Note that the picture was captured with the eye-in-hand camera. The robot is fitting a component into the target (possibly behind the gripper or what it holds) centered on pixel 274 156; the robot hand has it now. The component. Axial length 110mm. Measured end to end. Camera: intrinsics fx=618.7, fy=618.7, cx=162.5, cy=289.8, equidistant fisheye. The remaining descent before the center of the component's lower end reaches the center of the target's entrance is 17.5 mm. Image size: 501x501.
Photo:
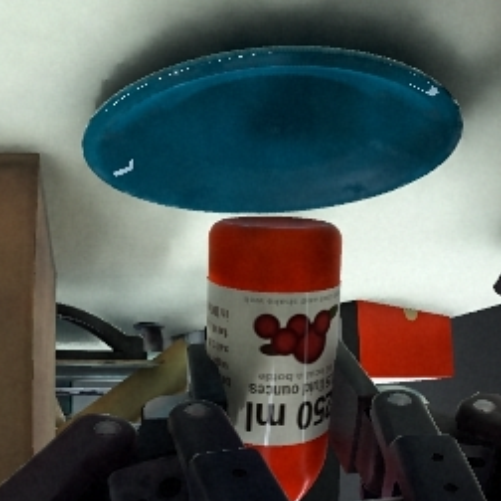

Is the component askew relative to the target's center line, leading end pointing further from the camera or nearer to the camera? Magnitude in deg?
23.0° nearer
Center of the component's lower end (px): [275, 221]
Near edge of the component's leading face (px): [273, 228]
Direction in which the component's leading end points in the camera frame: [0.00, -0.98, -0.22]
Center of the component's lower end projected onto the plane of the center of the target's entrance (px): [271, 156]
